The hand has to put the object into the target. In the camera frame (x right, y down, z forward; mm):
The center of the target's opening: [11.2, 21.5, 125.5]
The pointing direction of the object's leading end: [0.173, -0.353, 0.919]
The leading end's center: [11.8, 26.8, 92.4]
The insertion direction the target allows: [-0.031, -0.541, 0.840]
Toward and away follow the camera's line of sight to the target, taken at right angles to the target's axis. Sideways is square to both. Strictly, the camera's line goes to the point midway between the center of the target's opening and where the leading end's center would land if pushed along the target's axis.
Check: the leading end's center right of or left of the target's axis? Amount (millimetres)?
right, 2.0 mm
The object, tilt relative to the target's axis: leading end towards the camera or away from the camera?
away
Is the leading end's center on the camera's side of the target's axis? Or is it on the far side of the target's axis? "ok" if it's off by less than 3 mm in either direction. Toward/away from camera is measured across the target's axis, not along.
camera's side
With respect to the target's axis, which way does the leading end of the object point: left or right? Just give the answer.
right
